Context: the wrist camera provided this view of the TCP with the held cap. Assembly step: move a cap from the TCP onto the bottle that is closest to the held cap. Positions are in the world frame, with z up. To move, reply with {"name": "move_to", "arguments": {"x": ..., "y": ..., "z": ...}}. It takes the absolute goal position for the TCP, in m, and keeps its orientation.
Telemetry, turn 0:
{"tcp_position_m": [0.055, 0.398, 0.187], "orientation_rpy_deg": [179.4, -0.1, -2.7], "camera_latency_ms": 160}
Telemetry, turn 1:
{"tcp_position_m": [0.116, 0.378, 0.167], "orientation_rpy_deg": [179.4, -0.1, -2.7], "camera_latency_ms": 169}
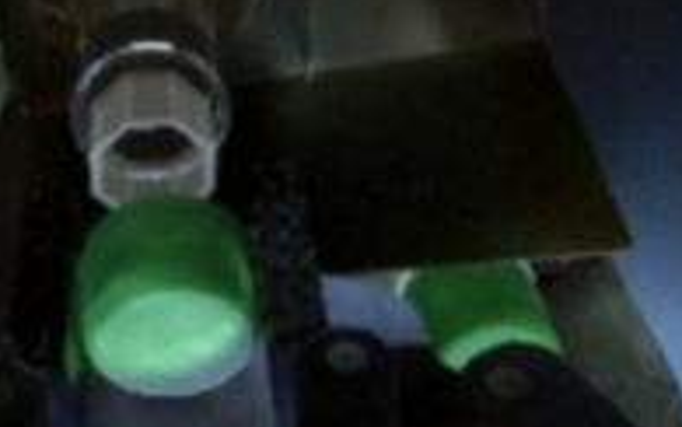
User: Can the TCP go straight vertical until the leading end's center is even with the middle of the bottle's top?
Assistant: {"name": "move_to", "arguments": {"x": 0.116, "y": 0.378, "z": 0.158}}
